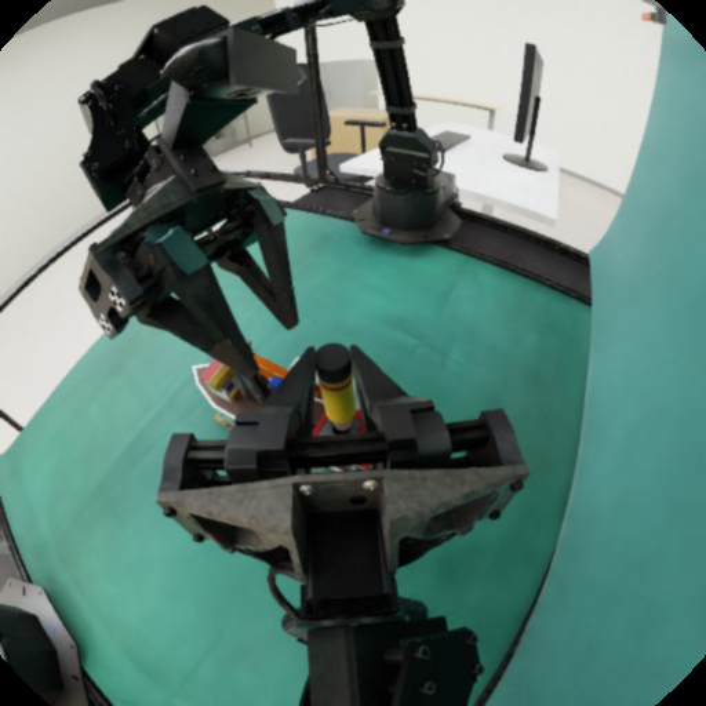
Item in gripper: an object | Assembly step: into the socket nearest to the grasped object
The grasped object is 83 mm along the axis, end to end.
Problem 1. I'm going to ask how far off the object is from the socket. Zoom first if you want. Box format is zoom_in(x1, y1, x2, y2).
zoom_in(270, 340, 410, 480)
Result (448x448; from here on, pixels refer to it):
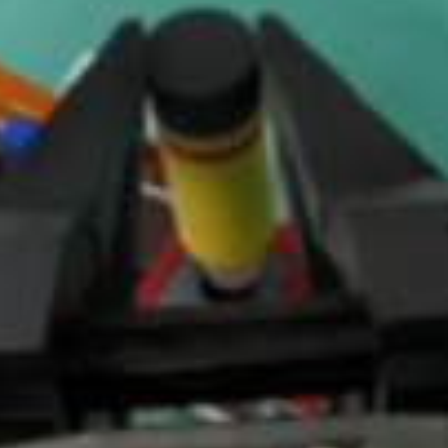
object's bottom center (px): x=233, y=269
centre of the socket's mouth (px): x=227, y=281
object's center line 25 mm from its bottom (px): x=225, y=216
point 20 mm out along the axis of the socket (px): x=221, y=244

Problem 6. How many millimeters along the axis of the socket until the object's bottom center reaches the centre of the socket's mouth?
Hard to tell from this far: probably 0 to 23 mm. A closer look would help.
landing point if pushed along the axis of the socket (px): x=234, y=272
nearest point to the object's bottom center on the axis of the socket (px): x=227, y=279

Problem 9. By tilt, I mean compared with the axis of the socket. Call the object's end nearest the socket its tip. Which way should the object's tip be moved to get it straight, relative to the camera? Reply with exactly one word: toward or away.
away

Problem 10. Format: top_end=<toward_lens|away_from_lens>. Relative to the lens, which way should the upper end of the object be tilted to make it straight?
top_end=toward_lens
